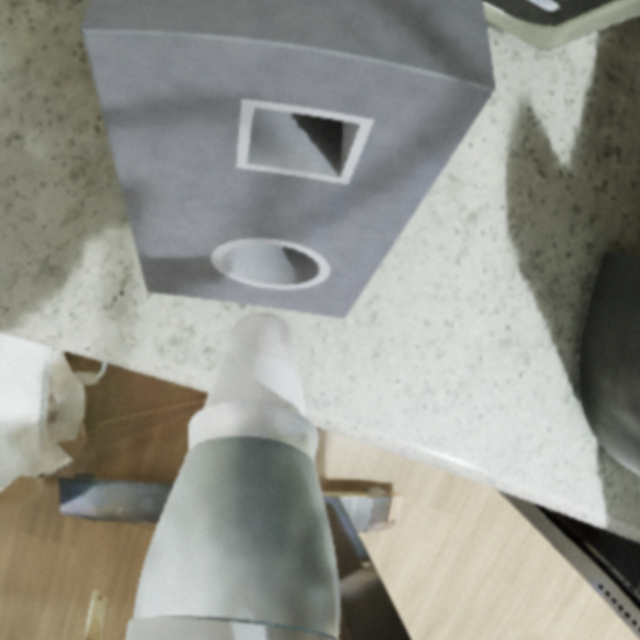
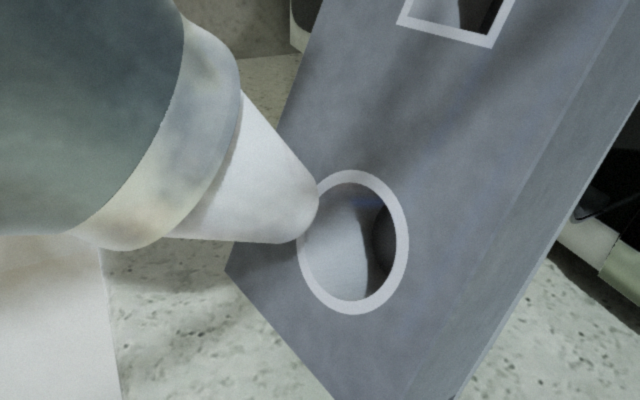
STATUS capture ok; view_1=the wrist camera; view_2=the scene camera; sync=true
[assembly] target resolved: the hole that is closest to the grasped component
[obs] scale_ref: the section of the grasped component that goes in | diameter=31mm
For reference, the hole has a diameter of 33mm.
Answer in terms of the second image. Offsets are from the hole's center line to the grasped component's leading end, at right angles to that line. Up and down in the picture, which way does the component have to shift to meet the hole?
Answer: Down
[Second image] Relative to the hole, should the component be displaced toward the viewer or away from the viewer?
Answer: Away from the viewer
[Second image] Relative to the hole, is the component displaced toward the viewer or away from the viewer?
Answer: Toward the viewer
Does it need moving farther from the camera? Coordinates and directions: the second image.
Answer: Yes.
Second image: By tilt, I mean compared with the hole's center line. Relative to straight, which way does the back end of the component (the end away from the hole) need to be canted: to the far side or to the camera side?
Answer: Far side
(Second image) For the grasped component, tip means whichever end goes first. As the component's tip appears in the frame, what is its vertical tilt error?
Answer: Tip tilted down
